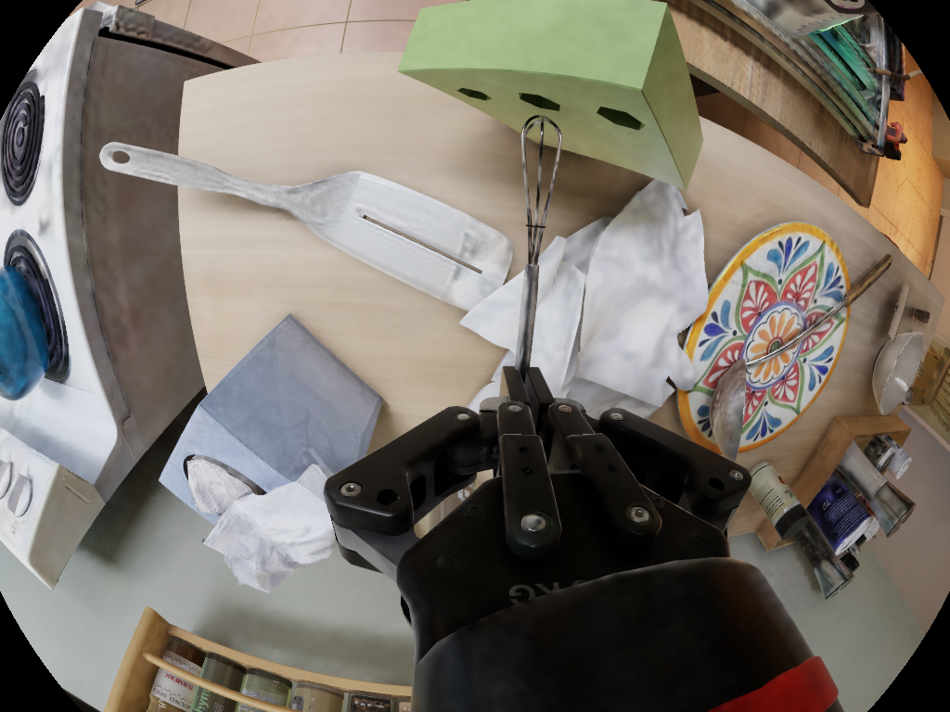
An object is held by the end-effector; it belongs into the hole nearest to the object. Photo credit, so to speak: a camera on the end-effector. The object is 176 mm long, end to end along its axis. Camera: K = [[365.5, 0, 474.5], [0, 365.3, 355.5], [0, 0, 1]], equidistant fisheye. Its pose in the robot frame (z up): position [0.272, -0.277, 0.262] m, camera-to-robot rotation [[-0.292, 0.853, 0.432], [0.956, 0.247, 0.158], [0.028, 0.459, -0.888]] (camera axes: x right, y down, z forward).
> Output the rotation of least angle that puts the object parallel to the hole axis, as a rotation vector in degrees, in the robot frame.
[0, 6, -13]
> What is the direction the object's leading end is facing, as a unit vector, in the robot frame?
[-0.97, -0.23, -0.11]
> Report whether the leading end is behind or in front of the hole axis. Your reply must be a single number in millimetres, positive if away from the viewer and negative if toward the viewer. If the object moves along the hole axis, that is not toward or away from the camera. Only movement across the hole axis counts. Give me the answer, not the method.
+2
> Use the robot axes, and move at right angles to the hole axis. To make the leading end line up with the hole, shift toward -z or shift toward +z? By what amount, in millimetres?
1 mm +z
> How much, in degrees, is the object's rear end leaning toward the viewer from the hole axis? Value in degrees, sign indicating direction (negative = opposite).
+4.4
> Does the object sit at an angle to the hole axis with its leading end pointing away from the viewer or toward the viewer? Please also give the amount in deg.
4.4° away
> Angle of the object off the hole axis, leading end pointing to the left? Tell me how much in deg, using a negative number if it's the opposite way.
+14.1
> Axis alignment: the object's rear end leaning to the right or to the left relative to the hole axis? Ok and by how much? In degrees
14.1° right
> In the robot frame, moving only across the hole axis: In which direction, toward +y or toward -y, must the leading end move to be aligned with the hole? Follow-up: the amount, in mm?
3 mm -y
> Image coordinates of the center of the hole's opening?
[539, 101]
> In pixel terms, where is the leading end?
[542, 115]
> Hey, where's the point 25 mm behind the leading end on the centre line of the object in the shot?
[539, 171]
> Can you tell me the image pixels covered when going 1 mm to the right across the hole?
2.5
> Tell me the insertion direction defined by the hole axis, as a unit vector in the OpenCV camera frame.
[0.29, -0.85, -0.43]
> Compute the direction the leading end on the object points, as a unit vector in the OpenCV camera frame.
[0.06, -0.93, -0.36]
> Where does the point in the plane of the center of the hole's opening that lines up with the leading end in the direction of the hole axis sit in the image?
[546, 105]
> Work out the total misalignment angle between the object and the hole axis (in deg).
14.8
